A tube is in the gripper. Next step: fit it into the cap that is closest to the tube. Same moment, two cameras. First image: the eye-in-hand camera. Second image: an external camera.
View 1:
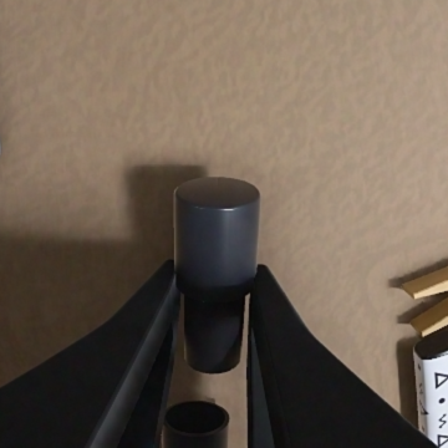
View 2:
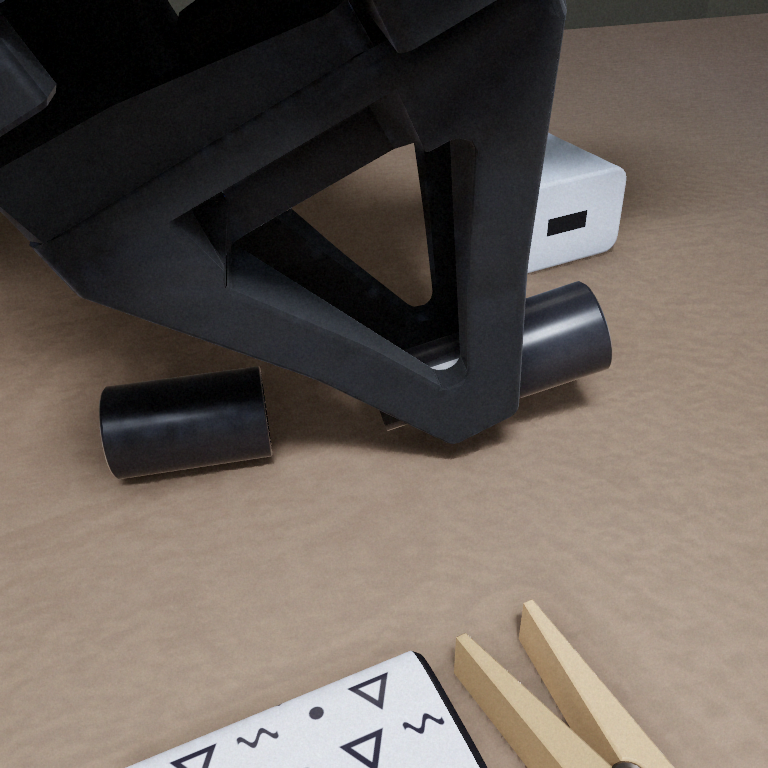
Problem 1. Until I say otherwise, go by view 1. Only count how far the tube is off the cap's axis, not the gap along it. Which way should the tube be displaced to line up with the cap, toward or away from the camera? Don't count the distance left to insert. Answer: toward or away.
away

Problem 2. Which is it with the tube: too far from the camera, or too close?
Too close to the camera, 2.9 mm.

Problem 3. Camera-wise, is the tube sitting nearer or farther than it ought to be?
nearer

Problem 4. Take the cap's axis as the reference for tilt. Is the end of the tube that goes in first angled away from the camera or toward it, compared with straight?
away

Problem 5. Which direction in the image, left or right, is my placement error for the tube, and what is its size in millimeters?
Right, 4.0 mm

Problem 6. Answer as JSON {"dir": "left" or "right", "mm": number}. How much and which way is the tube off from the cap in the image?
{"dir": "right", "mm": 4.0}
